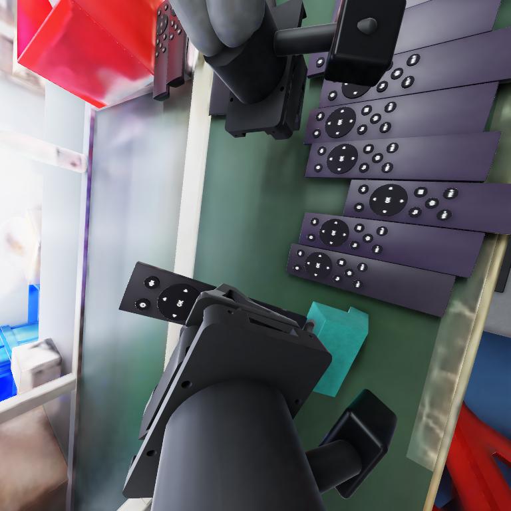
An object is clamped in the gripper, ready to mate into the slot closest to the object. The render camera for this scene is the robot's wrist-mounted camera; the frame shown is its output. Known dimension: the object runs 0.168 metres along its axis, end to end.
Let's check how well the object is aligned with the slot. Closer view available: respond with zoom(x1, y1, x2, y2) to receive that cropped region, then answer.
zoom(120, 240, 320, 440)
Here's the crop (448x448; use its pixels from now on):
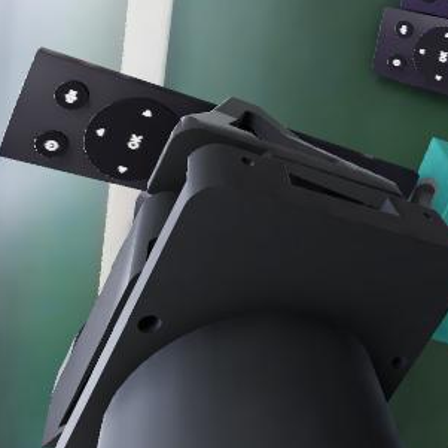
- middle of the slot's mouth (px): (411, 222)
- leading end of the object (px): (392, 203)
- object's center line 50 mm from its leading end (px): (305, 178)
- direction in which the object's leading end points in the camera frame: [0.86, 0.37, 0.35]
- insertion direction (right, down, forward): [0.95, 0.31, 0.08]
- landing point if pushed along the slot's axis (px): (410, 208)
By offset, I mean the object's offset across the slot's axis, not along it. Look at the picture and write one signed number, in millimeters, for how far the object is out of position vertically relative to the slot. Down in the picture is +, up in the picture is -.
-5.7 mm
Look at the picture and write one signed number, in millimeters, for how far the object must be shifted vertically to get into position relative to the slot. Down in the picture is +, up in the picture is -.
+5.7 mm
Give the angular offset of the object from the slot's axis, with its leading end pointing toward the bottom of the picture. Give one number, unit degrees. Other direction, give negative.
-1
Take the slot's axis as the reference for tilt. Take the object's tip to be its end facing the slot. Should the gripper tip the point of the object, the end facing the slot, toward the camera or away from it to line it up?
Toward the camera
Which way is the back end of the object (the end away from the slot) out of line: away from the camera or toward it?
Toward it
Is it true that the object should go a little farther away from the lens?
No
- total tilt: 17°
